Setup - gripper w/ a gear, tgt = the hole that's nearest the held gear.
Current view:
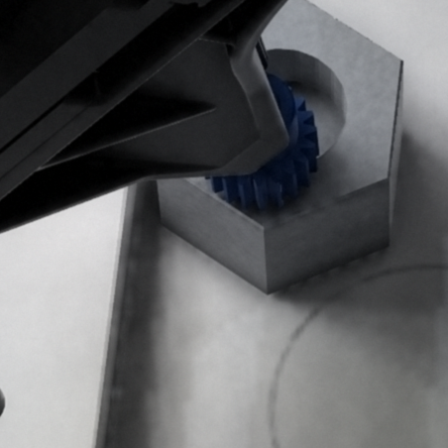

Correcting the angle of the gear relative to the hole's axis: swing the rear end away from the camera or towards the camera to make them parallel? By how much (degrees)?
Away, 1°

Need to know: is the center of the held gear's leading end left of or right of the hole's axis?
Left

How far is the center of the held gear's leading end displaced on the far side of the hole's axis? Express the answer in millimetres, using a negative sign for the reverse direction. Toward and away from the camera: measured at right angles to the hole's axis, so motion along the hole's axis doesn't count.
-11

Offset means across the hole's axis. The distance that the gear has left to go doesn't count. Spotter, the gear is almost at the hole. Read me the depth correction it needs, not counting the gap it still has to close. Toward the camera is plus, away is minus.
-11 mm

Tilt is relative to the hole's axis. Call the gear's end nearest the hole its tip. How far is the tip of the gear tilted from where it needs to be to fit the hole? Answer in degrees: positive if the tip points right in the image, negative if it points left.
+2°

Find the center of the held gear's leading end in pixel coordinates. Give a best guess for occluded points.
(260, 157)

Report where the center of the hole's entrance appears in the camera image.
(279, 108)

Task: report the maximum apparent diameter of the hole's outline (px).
136 px

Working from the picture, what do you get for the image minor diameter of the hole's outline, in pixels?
119 px

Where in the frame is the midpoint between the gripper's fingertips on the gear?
(260, 110)

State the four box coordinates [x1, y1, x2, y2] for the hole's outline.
[211, 48, 347, 168]

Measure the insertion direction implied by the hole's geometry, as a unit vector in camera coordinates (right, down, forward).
[0.08, 0.44, 0.89]

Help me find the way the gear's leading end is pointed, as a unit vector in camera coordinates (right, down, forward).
[0.11, 0.42, 0.90]

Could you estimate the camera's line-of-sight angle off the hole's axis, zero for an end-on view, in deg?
28°

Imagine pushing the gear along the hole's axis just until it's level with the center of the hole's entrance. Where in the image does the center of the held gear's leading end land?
(260, 162)
